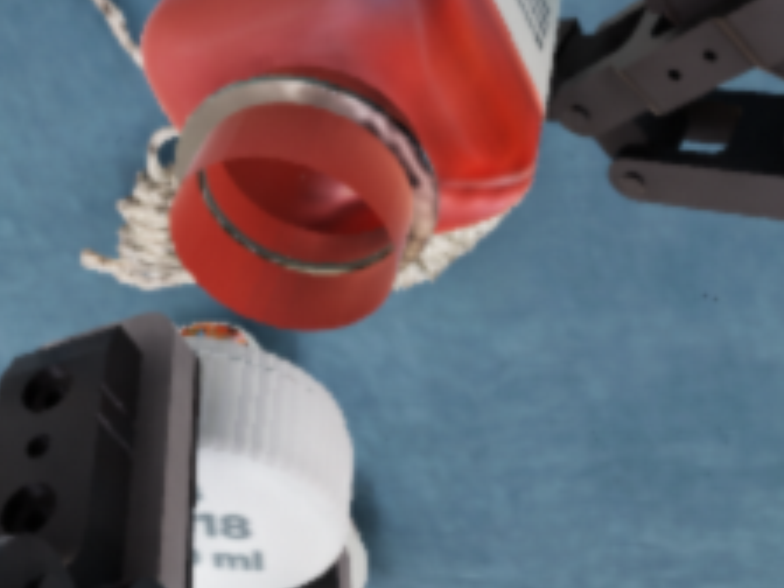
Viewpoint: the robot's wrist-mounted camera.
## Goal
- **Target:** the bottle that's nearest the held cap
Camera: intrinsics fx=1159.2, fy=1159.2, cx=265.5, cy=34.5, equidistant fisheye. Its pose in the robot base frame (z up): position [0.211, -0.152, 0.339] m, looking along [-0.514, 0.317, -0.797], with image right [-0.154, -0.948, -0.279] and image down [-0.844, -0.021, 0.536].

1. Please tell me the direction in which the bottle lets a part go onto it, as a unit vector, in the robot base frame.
[0.00, 0.00, -1.00]
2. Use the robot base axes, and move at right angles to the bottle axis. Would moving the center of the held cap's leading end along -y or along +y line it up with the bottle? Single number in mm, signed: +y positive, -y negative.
-4
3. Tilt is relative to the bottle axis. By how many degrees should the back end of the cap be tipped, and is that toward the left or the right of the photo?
11°, toward the left.
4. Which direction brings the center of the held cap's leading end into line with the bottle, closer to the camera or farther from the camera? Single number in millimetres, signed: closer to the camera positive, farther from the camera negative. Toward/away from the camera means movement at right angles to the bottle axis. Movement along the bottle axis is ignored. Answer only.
7
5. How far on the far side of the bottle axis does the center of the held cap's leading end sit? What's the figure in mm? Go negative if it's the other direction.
7
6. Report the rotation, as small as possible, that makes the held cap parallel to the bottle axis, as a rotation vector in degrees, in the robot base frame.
[-11, 3, 0]
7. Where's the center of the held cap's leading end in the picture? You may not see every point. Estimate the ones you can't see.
(201, 425)
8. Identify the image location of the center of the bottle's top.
(302, 193)
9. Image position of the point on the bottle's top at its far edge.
(268, 278)
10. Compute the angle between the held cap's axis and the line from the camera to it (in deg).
55°
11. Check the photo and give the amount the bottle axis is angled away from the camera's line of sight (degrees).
44°
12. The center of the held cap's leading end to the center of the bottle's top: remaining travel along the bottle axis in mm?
43 mm
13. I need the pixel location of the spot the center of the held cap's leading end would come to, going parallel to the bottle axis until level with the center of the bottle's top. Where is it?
(286, 220)
